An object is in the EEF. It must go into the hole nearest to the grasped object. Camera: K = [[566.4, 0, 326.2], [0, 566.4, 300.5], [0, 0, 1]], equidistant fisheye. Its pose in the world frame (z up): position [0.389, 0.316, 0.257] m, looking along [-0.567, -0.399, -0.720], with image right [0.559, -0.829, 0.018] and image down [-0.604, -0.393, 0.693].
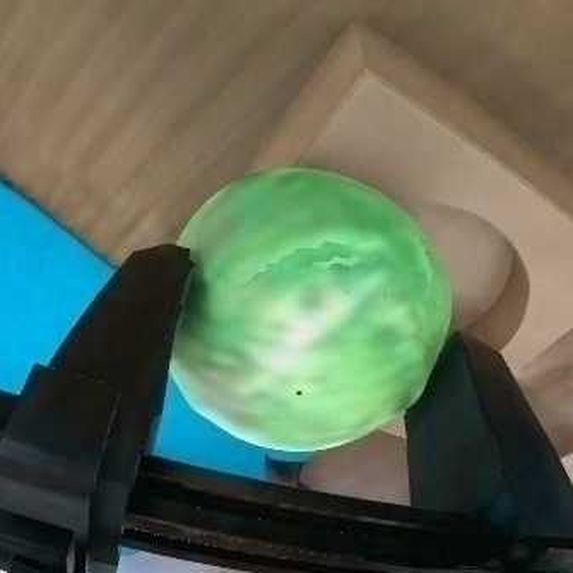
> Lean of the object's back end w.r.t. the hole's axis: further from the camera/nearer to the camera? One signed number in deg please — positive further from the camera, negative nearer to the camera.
-9
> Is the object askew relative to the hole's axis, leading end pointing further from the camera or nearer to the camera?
Further
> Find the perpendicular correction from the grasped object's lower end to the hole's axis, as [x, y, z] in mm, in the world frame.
[3.0, -28.9, 0.0]
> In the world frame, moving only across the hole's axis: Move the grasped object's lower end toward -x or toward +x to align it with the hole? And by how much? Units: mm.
+x, 3 mm
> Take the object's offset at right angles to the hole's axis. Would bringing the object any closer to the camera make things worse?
Yes
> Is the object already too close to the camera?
Yes
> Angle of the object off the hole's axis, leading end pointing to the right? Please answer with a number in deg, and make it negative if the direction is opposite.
-2
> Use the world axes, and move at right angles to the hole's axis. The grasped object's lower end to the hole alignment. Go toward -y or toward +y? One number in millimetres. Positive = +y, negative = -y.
-29
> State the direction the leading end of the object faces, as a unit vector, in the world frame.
[-0.14, -0.07, -0.99]
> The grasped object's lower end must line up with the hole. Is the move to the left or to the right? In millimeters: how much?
Right, 24 mm
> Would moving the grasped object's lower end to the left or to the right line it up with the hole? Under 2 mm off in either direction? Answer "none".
Right
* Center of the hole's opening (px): (407, 312)
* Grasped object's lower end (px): (302, 306)
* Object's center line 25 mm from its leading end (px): (302, 386)
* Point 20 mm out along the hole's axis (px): (417, 375)
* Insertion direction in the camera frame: [-0.02, -0.69, 0.72]
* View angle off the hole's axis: 46°
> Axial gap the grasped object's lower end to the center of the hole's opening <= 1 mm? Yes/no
No
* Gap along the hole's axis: 11 mm
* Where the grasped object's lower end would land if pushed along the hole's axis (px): (302, 271)
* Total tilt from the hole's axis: 9°
